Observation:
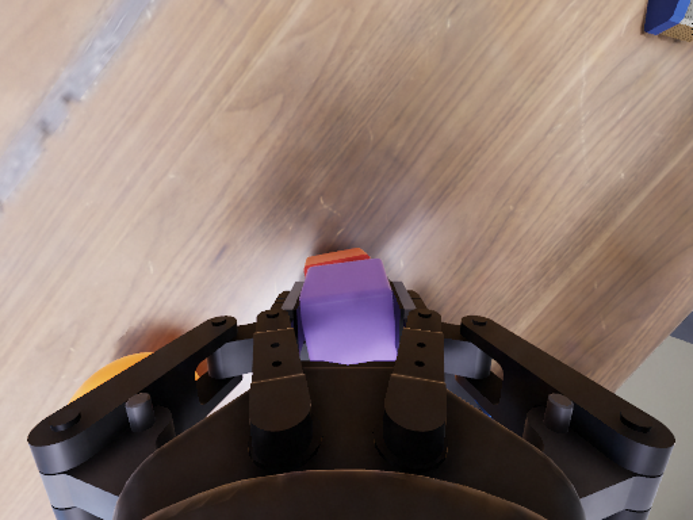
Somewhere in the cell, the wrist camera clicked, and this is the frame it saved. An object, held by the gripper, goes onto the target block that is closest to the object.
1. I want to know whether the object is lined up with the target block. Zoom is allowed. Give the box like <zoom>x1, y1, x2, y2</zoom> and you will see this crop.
<zoom>280, 210, 430, 360</zoom>
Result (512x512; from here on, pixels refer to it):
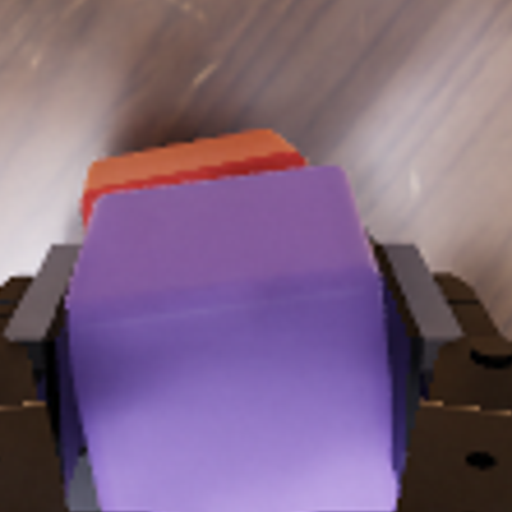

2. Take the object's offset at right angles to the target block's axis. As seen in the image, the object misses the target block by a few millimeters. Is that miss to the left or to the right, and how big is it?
To the right, 3 mm

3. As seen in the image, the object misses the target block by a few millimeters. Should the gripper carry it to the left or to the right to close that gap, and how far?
To the left, 3 mm

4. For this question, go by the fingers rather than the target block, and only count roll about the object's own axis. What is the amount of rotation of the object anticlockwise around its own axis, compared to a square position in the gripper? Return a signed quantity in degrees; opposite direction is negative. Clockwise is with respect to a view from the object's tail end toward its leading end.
8

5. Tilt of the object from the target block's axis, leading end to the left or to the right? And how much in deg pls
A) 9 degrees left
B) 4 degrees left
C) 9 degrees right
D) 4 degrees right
C

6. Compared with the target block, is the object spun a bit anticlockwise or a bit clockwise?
clockwise

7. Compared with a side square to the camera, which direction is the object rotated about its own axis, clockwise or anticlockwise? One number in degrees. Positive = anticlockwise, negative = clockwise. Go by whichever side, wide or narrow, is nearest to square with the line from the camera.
7

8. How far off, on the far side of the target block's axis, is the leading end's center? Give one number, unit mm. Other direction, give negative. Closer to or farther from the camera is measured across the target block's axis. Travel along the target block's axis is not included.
-1

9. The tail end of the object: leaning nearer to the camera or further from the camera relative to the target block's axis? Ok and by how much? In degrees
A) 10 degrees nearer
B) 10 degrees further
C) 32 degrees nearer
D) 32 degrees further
B
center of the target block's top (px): (213, 282)
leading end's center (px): (235, 287)
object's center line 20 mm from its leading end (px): (236, 348)
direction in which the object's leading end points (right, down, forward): [0.00, -0.35, 0.94]
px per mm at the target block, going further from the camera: 5.4
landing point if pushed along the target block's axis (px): (229, 271)
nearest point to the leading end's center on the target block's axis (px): (218, 299)
